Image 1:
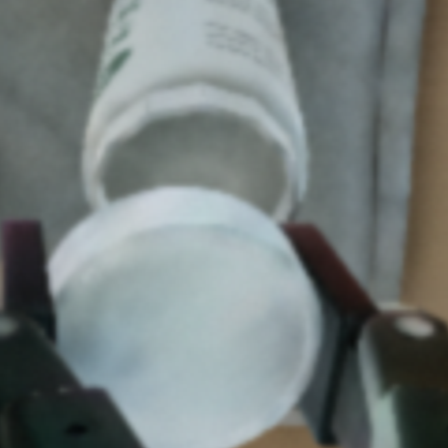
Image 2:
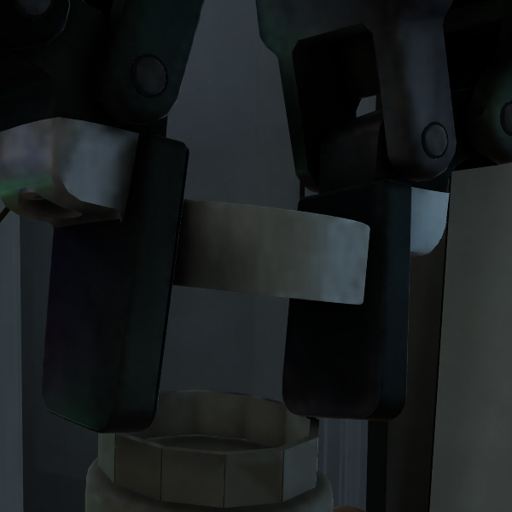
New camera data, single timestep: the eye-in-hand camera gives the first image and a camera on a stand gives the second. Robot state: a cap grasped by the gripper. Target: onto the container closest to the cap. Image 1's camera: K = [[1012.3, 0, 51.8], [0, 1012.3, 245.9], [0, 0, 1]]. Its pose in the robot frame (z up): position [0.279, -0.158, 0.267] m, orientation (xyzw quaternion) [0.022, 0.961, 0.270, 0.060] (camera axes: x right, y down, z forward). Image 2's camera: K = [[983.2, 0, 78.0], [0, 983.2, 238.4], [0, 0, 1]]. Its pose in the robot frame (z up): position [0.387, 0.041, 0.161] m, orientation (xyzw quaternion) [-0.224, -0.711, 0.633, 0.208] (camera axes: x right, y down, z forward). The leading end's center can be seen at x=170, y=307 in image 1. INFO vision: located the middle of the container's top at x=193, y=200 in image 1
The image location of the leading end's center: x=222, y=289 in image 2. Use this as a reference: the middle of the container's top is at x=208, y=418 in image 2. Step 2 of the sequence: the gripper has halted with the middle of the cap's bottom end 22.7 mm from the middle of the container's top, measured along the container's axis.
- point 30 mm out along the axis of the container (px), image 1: x=196, y=300
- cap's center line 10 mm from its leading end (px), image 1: x=180, y=343
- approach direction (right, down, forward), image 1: [0.10, -0.52, 0.85]
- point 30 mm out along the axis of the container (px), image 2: x=213, y=236
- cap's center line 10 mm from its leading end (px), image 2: x=229, y=224
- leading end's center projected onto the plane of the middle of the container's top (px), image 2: x=218, y=432
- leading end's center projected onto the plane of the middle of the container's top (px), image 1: x=170, y=233
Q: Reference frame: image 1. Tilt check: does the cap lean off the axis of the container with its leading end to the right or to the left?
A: left
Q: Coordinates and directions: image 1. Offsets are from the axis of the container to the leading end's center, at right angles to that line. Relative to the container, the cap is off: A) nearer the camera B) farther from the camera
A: B
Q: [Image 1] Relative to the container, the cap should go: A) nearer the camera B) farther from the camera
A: A
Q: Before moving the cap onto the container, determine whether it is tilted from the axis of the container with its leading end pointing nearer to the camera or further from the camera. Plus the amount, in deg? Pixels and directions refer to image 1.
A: 3° further
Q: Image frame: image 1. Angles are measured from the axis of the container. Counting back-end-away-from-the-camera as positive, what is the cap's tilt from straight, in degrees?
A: -3 degrees
